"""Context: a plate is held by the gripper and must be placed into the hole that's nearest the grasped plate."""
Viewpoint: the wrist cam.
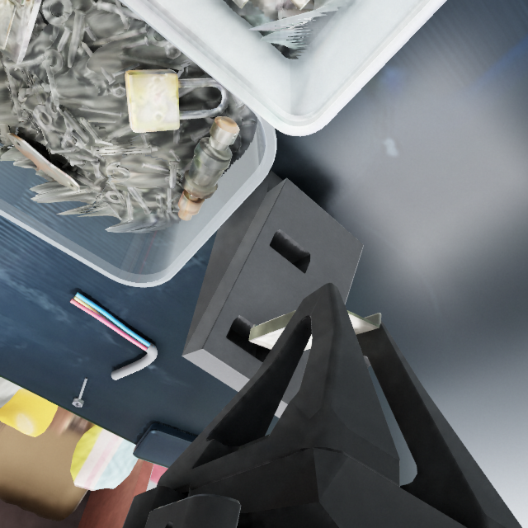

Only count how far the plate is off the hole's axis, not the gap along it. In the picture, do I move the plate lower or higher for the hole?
Move it higher in the picture.
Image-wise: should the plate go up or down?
Up
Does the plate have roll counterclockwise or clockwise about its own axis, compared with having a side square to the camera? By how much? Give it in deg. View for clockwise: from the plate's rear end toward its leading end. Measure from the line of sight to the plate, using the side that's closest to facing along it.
clockwise, 34°
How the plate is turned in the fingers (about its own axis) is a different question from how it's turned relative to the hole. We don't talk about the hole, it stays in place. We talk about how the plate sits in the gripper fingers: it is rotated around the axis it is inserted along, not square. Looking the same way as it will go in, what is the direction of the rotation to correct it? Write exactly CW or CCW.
CW
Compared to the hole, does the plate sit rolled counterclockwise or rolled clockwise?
counterclockwise
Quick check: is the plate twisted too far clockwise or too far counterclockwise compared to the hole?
counterclockwise
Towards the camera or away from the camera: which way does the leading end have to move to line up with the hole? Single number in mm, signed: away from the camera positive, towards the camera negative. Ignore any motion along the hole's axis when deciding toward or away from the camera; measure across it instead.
6
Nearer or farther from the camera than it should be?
nearer
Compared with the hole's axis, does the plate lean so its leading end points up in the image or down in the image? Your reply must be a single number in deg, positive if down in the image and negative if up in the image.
1
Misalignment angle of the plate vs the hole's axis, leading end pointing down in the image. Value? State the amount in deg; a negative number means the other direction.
1
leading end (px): [269, 340]
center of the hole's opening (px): [253, 339]
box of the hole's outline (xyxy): [226, 316, 275, 365]
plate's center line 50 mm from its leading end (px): [350, 311]
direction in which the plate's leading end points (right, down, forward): [-0.56, 0.33, 0.76]
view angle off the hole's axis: 34°
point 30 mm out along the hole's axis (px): [290, 327]
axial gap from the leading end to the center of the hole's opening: 21 mm
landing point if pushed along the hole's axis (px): [244, 347]
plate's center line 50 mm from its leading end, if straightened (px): [350, 315]
